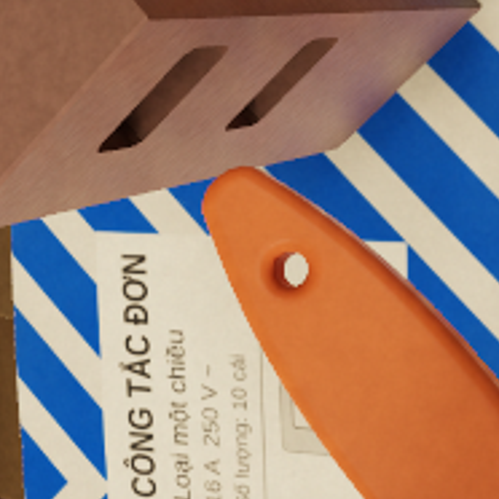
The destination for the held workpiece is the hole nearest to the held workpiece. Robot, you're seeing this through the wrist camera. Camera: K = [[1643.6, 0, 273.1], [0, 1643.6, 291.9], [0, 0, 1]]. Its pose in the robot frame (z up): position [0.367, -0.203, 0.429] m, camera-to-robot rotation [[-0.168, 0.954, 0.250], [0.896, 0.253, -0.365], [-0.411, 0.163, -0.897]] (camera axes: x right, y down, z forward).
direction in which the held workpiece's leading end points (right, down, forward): [-0.62, -0.77, 0.16]
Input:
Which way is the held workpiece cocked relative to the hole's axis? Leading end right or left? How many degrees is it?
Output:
right, 1°
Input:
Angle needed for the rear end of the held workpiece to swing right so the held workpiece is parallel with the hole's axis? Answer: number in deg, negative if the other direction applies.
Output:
1
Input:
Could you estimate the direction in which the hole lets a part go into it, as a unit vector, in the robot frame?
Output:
[-0.58, -0.81, 0.00]
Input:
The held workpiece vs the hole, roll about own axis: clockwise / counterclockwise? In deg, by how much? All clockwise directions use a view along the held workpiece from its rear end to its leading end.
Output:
clockwise, 15°
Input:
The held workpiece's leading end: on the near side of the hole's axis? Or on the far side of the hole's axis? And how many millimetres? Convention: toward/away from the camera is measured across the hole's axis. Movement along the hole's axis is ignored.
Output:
near side, 2 mm
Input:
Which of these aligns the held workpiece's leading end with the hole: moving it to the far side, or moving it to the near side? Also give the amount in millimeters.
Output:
far side, 2 mm
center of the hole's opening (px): (163, 99)
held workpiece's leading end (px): (222, 178)
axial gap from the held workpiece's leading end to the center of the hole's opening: 14 mm
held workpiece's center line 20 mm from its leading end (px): (318, 297)
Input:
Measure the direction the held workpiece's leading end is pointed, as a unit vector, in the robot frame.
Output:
[-0.59, -0.80, -0.01]
